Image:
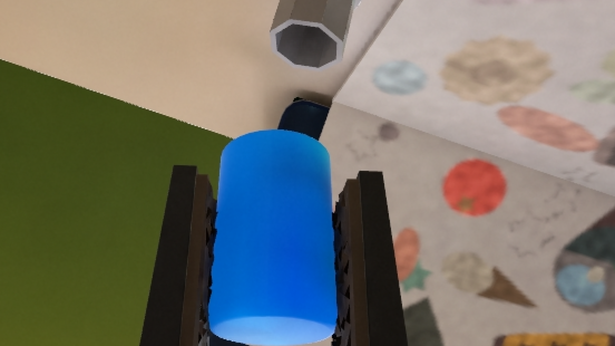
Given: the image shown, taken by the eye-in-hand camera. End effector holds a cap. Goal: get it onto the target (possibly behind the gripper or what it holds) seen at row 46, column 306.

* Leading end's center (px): x=275, y=159
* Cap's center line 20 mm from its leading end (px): x=274, y=244
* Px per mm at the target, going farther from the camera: 2.7
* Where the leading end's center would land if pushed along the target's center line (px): x=303, y=54
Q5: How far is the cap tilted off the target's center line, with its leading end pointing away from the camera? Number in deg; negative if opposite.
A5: +6
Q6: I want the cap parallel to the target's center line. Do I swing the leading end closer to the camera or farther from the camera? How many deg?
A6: 6° closer
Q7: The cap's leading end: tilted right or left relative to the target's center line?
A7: Left
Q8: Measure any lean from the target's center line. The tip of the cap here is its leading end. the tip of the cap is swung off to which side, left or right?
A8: left
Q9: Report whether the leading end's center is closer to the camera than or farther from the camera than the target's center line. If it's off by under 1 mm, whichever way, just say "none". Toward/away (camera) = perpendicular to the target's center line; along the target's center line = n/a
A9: Farther
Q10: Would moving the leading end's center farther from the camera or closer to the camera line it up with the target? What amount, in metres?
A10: 0.0032 m closer
